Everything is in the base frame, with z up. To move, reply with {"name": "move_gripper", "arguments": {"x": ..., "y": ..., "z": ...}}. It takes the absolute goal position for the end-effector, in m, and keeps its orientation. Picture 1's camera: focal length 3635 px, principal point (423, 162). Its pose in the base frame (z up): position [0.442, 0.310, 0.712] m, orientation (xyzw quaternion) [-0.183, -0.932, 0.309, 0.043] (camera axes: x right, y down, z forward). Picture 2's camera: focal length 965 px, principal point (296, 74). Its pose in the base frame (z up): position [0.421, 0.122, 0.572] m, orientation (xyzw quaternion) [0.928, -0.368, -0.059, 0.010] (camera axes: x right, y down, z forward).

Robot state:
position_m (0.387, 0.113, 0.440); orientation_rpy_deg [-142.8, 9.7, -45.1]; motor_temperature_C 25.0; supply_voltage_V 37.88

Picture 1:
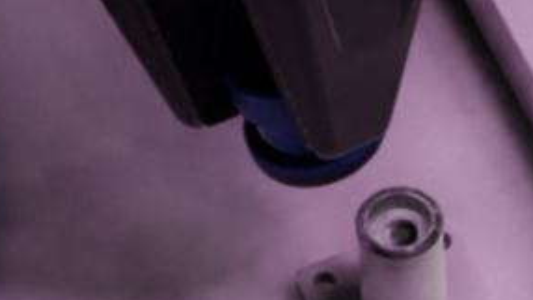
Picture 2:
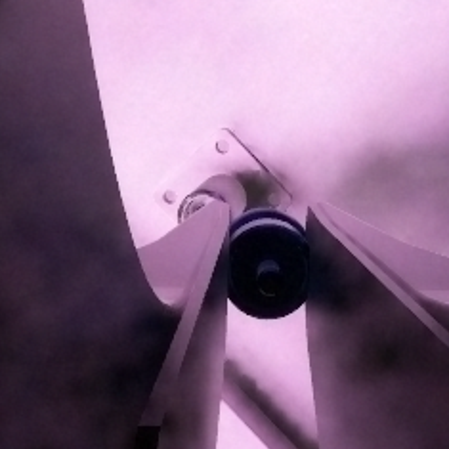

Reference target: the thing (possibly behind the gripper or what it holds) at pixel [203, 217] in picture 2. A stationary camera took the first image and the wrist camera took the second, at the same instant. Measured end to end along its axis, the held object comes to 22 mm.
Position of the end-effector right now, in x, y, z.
(0.387, 0.113, 0.440)

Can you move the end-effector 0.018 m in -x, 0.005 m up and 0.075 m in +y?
{"name": "move_gripper", "arguments": {"x": 0.369, "y": 0.188, "z": 0.445}}

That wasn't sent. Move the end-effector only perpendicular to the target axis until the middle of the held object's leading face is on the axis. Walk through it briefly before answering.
Now at (0.387, 0.113, 0.440)
Move by (-0.004, 0.010, 0.000)
x: 0.387 - 0.004 = 0.383
y: 0.113 + 0.010 = 0.123
z: 0.440 + 0.000 = 0.440
So: {"name": "move_gripper", "arguments": {"x": 0.383, "y": 0.123, "z": 0.440}}
